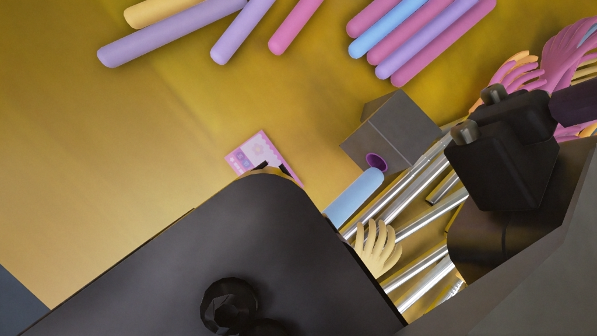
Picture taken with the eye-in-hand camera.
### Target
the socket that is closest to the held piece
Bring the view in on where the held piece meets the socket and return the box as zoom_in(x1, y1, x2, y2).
zoom_in(330, 130, 430, 230)
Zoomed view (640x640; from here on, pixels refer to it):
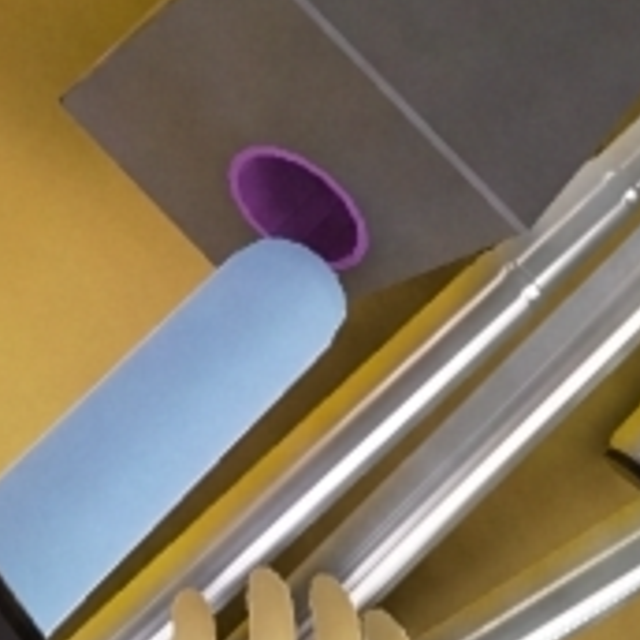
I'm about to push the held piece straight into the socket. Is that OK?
No. Swing the held piece's tail end 3° right and 5° away from the camera, pivoting on its leading end. Move the held piece 0.5 cm left and 0.2 cm towards the camera. Then slide it straight in.
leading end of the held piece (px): (299, 280)
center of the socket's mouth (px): (296, 209)
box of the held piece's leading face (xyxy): [249, 232, 351, 328]
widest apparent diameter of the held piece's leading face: 120 px
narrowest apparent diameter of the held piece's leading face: 70 px
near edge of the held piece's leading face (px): (324, 254)
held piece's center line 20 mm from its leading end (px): (175, 403)
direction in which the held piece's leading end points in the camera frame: [0.72, -0.57, 0.40]
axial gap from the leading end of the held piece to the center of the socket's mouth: 0.5 cm
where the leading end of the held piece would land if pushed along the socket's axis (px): (328, 247)
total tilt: 5°
